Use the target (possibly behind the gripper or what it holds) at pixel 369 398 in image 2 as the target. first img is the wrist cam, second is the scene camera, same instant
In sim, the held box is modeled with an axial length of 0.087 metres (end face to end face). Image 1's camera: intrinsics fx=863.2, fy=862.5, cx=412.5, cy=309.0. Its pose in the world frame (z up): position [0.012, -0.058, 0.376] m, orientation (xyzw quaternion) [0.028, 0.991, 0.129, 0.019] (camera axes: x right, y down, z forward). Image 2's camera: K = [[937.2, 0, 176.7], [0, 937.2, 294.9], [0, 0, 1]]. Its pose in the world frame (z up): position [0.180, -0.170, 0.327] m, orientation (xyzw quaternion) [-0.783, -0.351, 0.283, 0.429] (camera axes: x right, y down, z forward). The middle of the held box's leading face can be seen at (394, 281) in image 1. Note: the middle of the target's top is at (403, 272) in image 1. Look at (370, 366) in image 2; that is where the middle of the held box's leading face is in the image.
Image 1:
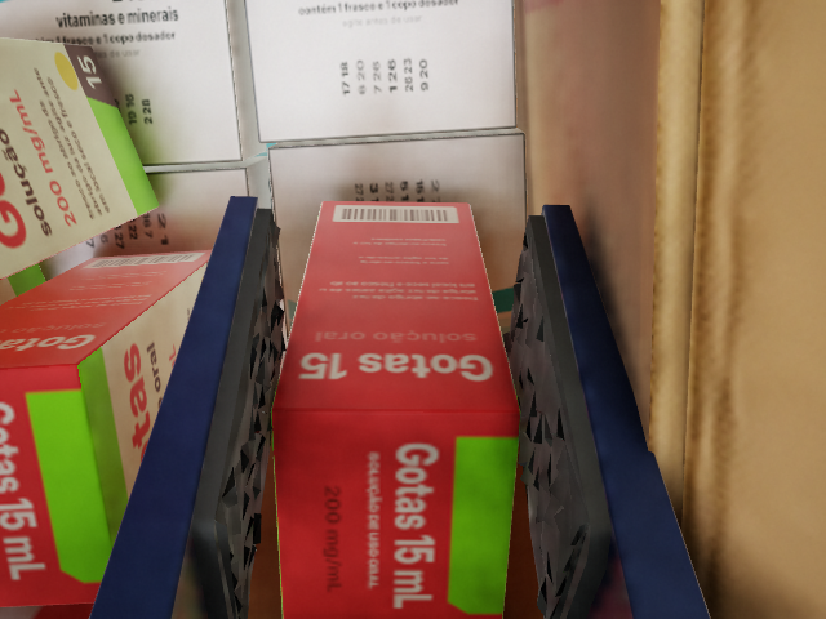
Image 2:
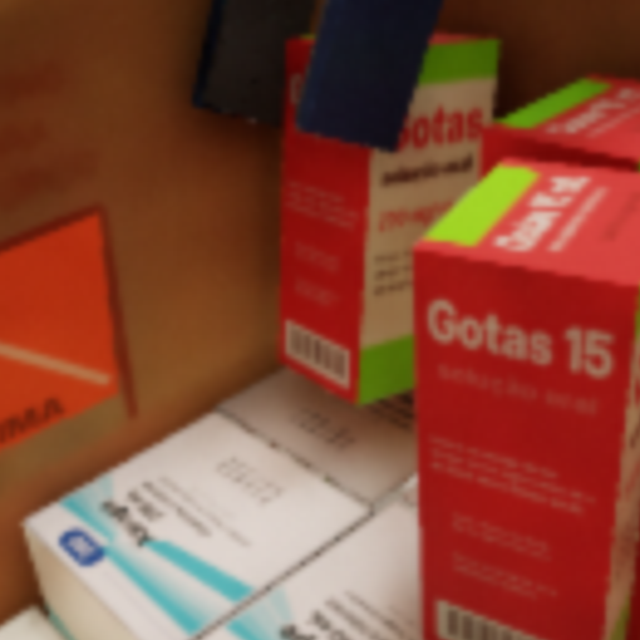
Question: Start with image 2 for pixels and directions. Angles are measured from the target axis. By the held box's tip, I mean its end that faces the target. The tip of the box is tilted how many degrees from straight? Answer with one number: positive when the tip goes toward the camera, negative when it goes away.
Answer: +9°

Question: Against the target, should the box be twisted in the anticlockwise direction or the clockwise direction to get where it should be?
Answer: anticlockwise

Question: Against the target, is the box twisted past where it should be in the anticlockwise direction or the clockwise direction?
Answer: clockwise

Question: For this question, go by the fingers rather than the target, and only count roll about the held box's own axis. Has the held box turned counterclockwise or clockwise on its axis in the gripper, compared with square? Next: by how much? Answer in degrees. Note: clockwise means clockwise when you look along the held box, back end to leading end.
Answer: Counterclockwise, 1 deg

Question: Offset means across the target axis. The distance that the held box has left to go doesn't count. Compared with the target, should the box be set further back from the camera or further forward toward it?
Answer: Further back

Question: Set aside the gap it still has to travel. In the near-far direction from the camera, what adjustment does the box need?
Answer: Move it farther from the camera.

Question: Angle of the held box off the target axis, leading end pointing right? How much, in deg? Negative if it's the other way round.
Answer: -6

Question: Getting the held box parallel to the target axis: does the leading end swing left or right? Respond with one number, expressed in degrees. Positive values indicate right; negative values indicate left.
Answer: 6
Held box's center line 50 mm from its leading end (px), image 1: (394, 392)
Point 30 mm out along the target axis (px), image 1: (397, 303)
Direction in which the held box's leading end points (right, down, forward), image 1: [-0.02, -0.43, 0.90]
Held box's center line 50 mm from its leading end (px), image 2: (381, 189)
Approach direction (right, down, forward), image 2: [0.14, 0.87, 0.47]
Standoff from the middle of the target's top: 1.19 cm
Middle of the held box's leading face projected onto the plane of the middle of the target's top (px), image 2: (372, 401)
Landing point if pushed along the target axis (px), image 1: (397, 270)

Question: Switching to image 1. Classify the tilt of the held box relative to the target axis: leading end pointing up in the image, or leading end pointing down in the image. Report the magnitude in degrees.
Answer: Up, 11 deg
